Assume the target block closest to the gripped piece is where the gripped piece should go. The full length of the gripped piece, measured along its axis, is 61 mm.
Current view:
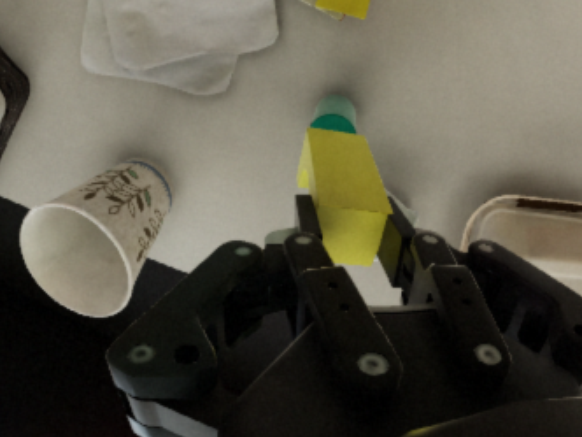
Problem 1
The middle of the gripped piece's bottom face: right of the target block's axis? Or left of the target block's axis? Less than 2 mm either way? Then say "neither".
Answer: neither
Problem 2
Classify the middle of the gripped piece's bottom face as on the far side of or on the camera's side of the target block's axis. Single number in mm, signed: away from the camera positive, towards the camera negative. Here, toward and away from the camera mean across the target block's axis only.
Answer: +0.2
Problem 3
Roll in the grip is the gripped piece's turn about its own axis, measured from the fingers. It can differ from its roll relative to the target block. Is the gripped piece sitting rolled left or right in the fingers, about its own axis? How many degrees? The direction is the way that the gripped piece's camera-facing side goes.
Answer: right, 7°
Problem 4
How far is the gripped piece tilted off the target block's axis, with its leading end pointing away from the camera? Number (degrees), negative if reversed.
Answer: -11
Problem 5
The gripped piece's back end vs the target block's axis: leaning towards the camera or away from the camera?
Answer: away
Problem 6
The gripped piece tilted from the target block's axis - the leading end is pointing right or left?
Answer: left
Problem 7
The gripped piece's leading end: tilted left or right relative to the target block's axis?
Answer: left
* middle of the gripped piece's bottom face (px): [329, 156]
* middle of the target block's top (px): [332, 138]
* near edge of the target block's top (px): [334, 114]
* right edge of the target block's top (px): [356, 141]
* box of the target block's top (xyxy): [307, 114, 356, 161]
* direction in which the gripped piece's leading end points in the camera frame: [0.01, -0.70, 0.71]
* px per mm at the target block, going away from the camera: 1.7
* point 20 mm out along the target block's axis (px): [330, 148]
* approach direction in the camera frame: [0.18, -0.54, 0.82]
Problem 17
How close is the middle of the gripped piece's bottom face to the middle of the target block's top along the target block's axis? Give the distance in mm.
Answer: Unclear from this far: probably 21 to 45 mm. A closer look would help.
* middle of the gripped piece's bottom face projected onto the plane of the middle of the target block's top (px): [332, 138]
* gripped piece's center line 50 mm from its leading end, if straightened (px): [324, 198]
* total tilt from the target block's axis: 15°
